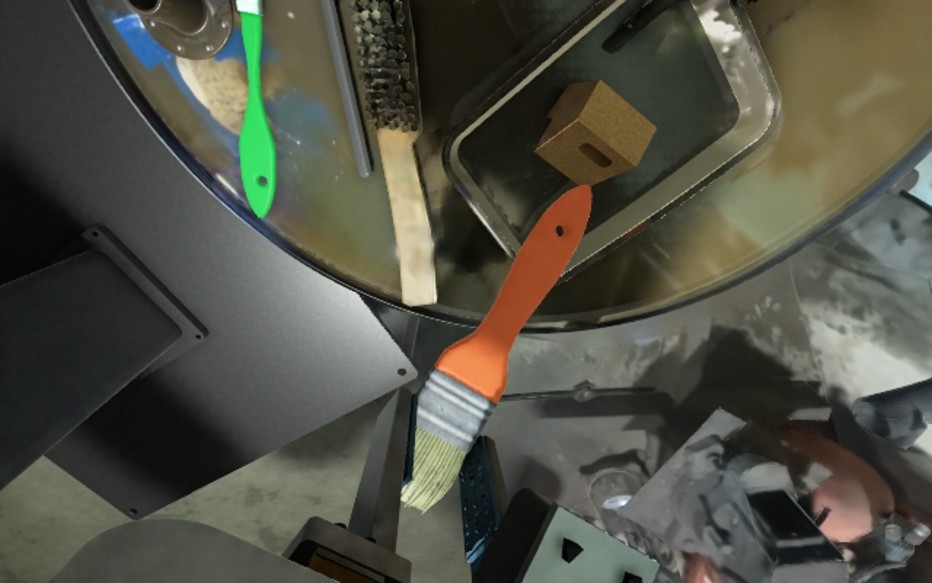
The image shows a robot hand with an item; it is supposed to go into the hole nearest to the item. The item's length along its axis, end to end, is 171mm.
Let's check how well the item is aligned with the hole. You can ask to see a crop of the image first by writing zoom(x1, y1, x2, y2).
zoom(450, 90, 660, 300)
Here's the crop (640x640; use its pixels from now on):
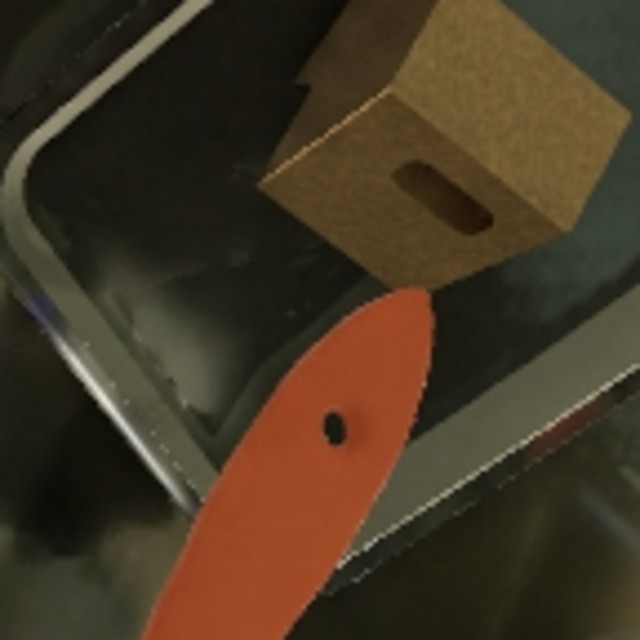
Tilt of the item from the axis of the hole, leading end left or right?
right
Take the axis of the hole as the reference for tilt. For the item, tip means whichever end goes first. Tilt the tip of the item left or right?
Left
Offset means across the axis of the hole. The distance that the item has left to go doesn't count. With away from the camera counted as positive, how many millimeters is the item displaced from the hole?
-1.9 mm
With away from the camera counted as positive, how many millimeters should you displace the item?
1.9 mm
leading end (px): (416, 293)
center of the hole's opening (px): (443, 198)
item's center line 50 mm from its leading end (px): (256, 556)
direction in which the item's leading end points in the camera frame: [0.53, -0.84, 0.10]
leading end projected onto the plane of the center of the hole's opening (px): (466, 202)
